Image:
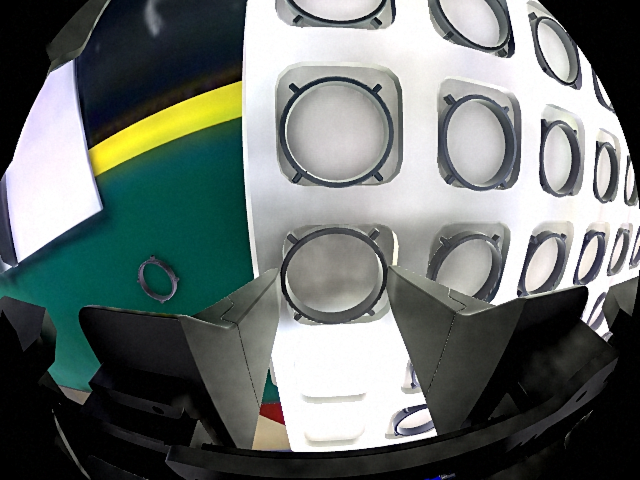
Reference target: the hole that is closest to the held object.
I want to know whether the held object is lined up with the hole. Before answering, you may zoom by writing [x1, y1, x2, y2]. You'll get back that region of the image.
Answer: [200, 120, 470, 390]
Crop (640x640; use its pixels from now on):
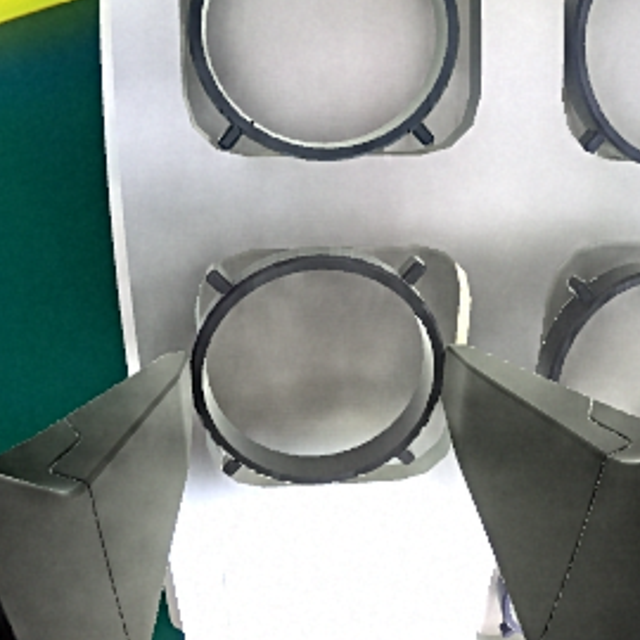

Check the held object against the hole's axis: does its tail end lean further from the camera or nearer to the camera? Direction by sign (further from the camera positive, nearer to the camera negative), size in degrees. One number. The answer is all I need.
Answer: -1

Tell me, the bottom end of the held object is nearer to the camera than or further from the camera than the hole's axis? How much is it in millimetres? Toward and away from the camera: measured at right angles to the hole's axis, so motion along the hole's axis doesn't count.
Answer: 4.6 mm nearer

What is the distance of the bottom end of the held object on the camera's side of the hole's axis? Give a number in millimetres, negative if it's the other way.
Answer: 4.6

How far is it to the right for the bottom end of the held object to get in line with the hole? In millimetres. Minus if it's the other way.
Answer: 3.0

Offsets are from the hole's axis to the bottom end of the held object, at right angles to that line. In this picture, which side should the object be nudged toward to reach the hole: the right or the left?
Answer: It should be nudged toward the right.

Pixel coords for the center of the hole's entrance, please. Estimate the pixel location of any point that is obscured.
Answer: (335, 376)

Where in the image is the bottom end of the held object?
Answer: (316, 364)

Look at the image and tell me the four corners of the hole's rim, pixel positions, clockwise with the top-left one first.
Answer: (190, 249), (475, 242), (450, 476), (209, 489)

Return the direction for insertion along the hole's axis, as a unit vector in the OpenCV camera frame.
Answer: [-0.04, -0.32, 0.95]

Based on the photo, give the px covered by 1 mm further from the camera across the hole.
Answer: 4.5

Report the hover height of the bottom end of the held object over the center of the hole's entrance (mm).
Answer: 1.9

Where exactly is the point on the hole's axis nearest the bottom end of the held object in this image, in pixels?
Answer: (336, 381)

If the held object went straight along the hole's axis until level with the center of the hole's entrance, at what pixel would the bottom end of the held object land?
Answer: (315, 359)
